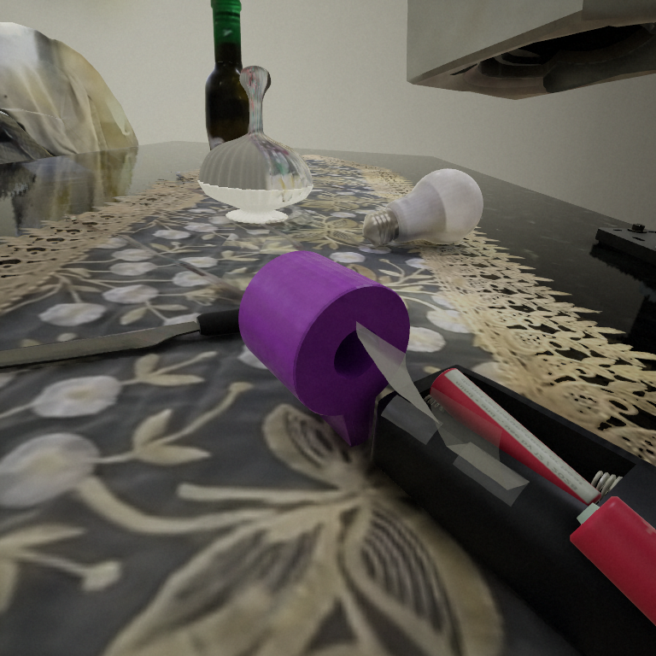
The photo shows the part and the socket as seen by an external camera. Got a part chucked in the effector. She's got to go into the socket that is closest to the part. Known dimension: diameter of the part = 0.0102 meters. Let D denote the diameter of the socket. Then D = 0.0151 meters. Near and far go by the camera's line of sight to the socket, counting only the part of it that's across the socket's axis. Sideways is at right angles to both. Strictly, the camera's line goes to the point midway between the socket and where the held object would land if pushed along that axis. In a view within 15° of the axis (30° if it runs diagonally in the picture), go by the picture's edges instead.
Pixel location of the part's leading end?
[584, 510]
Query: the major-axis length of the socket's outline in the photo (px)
56 px
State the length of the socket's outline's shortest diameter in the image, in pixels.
38 px
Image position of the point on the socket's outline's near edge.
[340, 342]
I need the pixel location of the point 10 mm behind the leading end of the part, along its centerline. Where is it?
[645, 566]
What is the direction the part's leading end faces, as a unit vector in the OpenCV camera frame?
[-0.55, -0.59, 0.60]
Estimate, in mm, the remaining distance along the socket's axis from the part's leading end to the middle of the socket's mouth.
61.3 mm
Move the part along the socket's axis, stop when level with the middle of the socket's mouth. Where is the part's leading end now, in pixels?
[355, 349]
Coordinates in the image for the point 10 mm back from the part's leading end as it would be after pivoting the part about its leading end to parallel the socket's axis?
[652, 558]
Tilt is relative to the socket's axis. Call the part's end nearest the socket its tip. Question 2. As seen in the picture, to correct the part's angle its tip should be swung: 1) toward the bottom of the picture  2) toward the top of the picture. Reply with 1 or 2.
1
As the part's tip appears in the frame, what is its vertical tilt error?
Tip tilted up
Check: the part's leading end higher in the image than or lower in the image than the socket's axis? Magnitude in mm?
higher, 0.7 mm
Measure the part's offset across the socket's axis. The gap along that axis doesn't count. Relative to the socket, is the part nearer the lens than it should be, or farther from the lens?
Nearer
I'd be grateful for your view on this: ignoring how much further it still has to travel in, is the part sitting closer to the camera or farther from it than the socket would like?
closer
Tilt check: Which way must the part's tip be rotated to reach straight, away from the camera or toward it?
The tip must be rotated 10° away from the camera.
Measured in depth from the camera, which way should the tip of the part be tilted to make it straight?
Away from the camera
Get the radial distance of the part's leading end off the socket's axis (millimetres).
1.7 mm
